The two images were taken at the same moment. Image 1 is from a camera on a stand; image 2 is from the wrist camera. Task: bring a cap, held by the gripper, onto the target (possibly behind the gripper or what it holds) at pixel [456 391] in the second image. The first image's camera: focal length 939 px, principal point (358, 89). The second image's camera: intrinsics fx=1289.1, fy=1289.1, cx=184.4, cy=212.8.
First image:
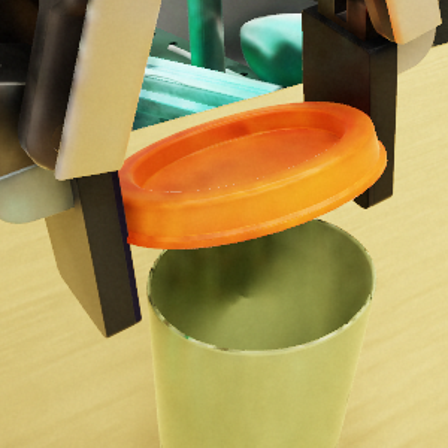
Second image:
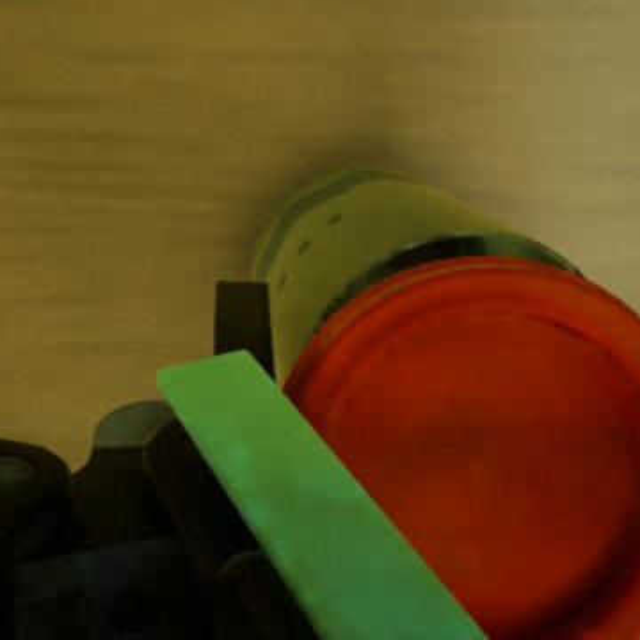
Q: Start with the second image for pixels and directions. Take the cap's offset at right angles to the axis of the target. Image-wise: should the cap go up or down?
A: Up

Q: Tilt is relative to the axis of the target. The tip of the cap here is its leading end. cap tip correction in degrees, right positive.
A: -4

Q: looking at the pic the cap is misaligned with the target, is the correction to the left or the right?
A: to the right

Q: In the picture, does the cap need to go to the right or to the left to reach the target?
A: It needs to go to the right.

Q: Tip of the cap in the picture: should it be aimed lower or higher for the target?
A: higher

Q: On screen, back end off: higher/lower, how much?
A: Higher, 16°
